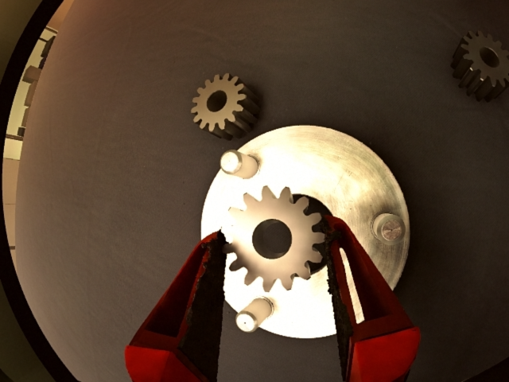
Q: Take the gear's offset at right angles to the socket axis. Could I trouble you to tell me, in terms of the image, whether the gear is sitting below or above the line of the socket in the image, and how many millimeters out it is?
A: Above, 3 mm
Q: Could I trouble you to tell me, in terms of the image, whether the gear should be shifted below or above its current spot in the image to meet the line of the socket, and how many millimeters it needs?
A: Below, 3 mm
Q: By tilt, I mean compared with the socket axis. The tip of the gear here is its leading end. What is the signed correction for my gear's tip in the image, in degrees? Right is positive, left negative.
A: 11°
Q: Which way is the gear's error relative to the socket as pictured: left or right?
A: Left
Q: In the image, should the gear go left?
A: No
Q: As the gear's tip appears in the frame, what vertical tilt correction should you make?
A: Tip tilted up
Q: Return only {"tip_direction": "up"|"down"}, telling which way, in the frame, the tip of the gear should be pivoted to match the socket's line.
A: {"tip_direction": "up"}
